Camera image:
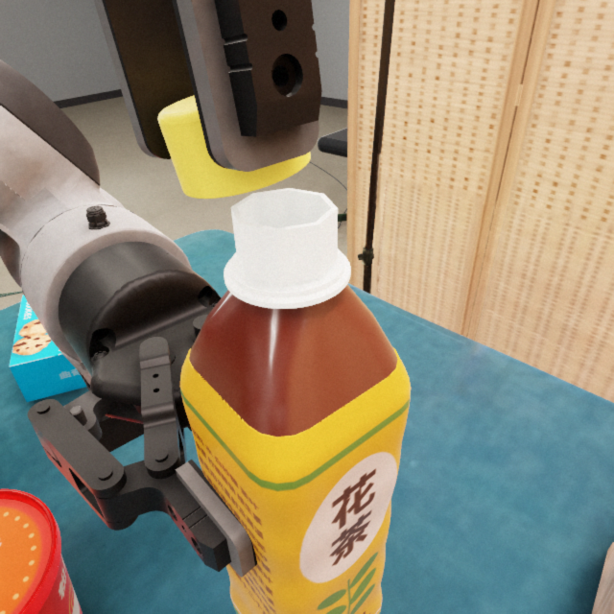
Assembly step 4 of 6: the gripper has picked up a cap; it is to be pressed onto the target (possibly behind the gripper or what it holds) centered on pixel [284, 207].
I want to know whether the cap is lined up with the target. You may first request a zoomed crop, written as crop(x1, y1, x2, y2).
crop(130, 80, 430, 380)
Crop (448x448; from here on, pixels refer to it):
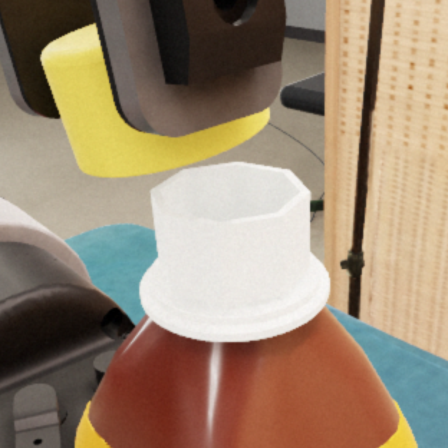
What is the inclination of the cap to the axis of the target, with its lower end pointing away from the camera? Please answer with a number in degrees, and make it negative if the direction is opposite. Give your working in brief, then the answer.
If it were straight, the cap would be seen about 72° from end-on
It's seen about 75° from end-on
Its top leans 75 - 72 = 3° away from the camera, so its lower end points towards the camera
So: -3
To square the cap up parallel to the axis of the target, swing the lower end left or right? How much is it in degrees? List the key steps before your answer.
Lower end at [174, 137]
10 mm back along its center line: [155, 73]
If it were straight, that would be at [167, 72]
The difference has a component of 12.8 px left
At about 6.72 px/mm, that's 12.8 / 6.72 = 1.9 mm
Its top leans asin(1.9 / 10) = 11° that way, so its lower end points right
So: Left, 11 degrees
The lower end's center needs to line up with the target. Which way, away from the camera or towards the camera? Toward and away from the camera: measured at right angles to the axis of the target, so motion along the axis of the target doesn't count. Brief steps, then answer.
Lower end at [174, 137], target at [229, 190]
Gap along the axis ≈ 7.9 mm
Pushed straight on, it lands at [178, 185]
Its miss has a component of 8.7 px away from the camera
Scale that way ≈ 2.4 px/mm
Offset = 8.7 / 2.4 = 3.6 mm
So: Towards
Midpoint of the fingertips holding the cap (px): [129, 65]
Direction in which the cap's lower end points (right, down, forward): [0.22, 0.82, 0.53]
